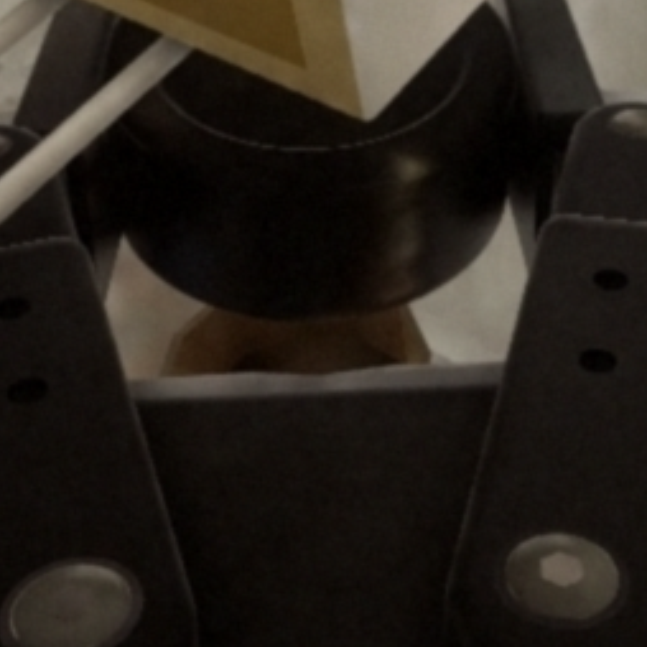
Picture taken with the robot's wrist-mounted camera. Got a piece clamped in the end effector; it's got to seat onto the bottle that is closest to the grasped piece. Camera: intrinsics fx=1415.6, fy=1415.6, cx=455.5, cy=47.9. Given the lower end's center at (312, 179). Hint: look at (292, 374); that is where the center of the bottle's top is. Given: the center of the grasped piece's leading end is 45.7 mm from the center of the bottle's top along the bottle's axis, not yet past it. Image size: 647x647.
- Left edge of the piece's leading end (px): (112, 207)
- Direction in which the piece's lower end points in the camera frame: [-0.04, 0.81, 0.58]
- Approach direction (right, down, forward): [0.08, 0.74, 0.67]
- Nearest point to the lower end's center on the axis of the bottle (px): (232, 144)
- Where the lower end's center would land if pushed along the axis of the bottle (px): (361, 409)

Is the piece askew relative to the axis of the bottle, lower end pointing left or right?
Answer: Left

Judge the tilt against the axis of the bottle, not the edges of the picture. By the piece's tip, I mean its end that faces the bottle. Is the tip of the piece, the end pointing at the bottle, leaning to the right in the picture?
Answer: No

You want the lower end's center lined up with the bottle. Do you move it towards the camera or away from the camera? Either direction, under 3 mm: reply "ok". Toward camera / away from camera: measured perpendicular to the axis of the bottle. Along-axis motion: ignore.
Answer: Away

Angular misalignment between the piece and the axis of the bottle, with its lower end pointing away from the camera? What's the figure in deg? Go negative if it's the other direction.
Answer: -5
